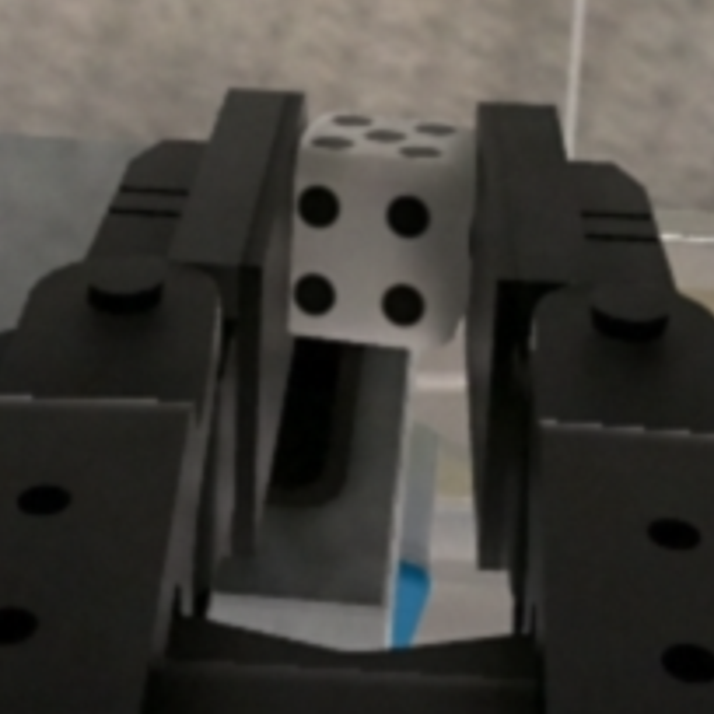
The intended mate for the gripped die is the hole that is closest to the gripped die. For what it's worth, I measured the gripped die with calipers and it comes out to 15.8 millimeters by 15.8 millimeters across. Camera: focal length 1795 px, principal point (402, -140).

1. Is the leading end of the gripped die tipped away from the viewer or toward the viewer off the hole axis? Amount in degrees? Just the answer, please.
Toward, 21 degrees

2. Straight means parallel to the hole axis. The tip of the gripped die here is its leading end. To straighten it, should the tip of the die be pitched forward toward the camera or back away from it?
The tip should be pitched back away from the camera.

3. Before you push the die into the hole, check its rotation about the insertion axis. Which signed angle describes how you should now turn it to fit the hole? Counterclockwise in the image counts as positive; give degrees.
+7°

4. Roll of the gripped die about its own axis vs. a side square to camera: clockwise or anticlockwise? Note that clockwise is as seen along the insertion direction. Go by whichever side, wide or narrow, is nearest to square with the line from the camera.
Clockwise

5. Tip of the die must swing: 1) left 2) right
2

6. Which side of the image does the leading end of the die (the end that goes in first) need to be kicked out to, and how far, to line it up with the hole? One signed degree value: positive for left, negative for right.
-2°

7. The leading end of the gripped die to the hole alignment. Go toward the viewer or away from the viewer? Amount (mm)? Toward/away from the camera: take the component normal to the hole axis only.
Toward, 2.4 mm

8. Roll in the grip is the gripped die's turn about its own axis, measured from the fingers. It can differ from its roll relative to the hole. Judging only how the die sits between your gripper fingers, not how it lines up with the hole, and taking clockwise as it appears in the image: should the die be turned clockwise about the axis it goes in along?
No

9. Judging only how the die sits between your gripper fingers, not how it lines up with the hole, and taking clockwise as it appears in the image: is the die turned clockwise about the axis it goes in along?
Yes
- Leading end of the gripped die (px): (375, 315)
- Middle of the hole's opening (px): (216, 388)
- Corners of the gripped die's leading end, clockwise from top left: (310, 275), (478, 295), (449, 361), (264, 337)
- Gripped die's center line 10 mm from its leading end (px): (381, 202)
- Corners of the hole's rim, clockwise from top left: (123, 297), (348, 314), (321, 491), (68, 470)
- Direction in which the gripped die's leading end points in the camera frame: [-0.05, 0.99, 0.12]
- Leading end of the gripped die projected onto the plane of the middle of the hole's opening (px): (374, 365)
